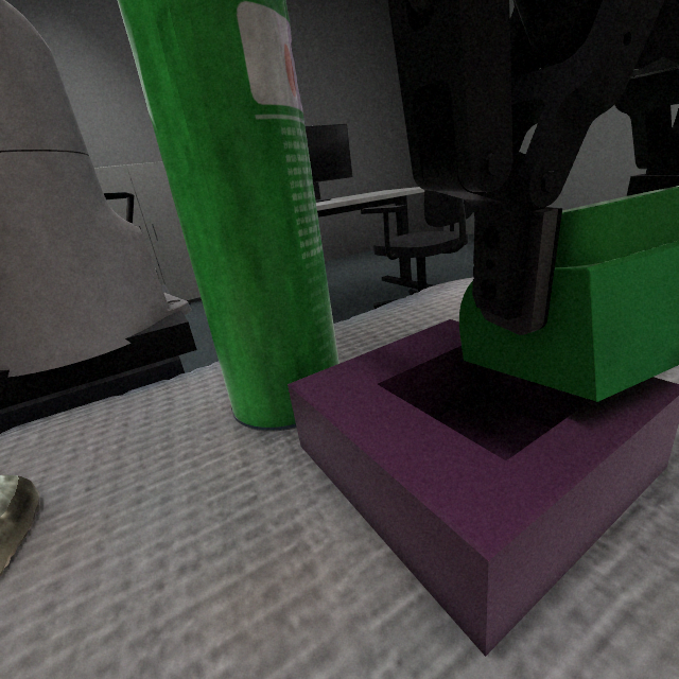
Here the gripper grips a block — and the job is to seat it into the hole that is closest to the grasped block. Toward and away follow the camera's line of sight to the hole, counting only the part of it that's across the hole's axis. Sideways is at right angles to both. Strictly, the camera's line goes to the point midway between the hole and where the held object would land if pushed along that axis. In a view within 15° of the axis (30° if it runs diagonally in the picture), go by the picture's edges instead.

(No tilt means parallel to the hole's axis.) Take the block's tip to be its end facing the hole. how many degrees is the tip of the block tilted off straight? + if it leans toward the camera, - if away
+6°
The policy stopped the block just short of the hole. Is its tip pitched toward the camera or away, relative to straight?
Its tip is pitched toward the camera.
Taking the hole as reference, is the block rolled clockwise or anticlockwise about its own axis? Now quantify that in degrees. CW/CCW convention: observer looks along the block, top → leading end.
10 degrees clockwise
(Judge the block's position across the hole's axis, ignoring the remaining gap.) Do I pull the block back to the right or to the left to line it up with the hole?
left
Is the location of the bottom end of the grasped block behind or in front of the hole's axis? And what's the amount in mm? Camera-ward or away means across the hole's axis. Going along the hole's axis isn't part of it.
19.6 mm behind
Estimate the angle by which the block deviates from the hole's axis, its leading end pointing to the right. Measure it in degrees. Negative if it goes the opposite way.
8
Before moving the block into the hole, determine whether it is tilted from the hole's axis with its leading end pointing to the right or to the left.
right
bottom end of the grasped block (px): (577, 353)
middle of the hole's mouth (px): (488, 382)
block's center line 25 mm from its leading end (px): (573, 289)
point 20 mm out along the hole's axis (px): (489, 334)
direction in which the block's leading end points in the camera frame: [0.21, 0.95, 0.23]
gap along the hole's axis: 5.8 mm
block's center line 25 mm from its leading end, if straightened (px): (585, 290)
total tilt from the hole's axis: 10 degrees
